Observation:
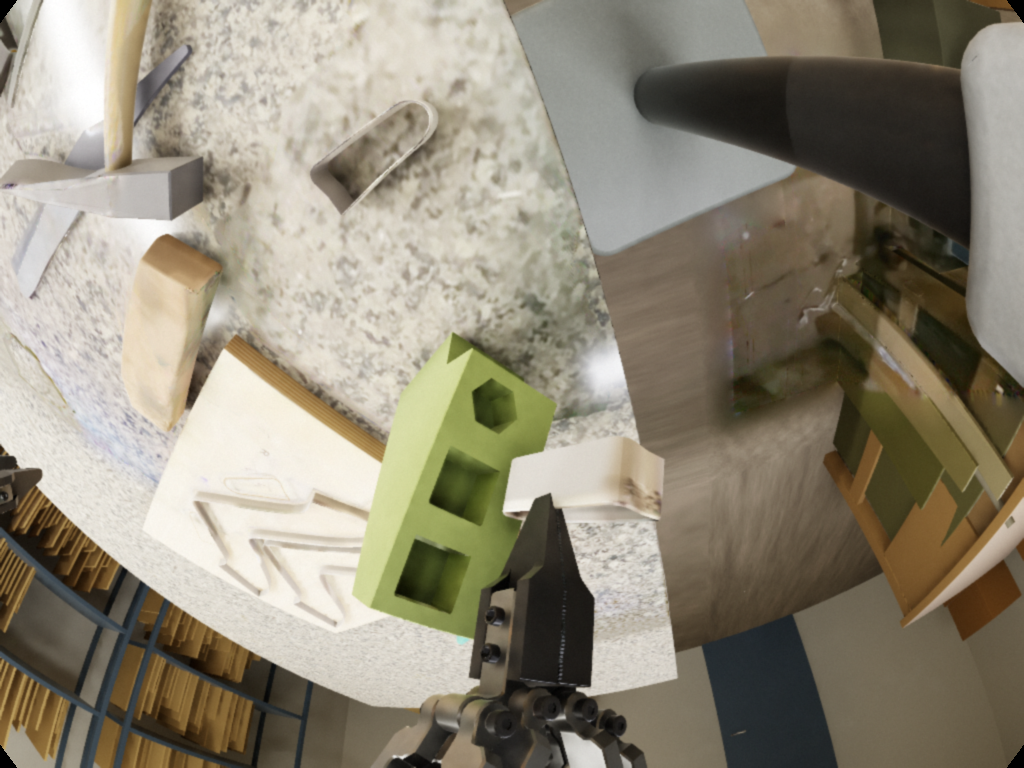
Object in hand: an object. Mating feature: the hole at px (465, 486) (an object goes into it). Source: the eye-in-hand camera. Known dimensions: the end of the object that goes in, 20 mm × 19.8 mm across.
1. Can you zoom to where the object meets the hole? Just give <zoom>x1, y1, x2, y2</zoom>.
<zoom>370, 300, 700, 630</zoom>
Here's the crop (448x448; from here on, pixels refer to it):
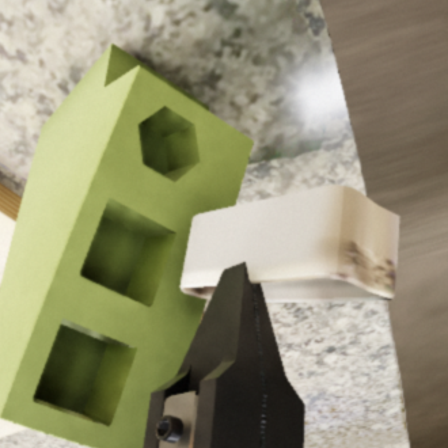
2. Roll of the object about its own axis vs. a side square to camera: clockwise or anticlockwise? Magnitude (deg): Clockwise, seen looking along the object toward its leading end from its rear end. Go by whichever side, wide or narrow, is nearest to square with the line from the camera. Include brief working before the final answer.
Across its leading end, its midline runs from (189, 295) to (202, 227)
Square to the camera, that would run from (198, 296) to (193, 225)
So it's rolled about 19° clockwise
Answer: Clockwise, 19°
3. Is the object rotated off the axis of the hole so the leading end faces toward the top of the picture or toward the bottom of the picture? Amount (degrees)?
Up, 1°
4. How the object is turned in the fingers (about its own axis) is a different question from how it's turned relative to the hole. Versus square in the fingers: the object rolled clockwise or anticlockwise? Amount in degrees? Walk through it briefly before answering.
Across its leading end, its midline runs from (189, 295) to (202, 227)
Square in the fingers, that would run from (186, 294) to (205, 228)
So it's rolled about 8° anticlockwise
Answer: Anticlockwise, 8°
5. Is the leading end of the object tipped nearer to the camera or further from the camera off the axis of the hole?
Nearer
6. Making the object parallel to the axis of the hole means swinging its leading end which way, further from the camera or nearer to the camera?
Further
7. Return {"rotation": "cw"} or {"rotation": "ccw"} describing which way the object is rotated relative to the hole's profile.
{"rotation": "ccw"}
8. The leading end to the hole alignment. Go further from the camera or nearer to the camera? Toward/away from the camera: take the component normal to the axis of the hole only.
Nearer
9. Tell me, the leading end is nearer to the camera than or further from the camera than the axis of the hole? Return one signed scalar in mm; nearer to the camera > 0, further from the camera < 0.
-15.4
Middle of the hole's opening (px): (130, 253)
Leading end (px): (196, 260)
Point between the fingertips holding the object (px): (240, 247)
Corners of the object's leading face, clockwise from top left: (189, 222), (214, 232), (202, 299), (176, 291)
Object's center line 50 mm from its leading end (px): (348, 246)
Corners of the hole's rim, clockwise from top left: (109, 196), (176, 232), (151, 307), (78, 275)
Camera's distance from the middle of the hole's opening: 16.3 cm
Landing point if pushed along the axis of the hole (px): (178, 262)
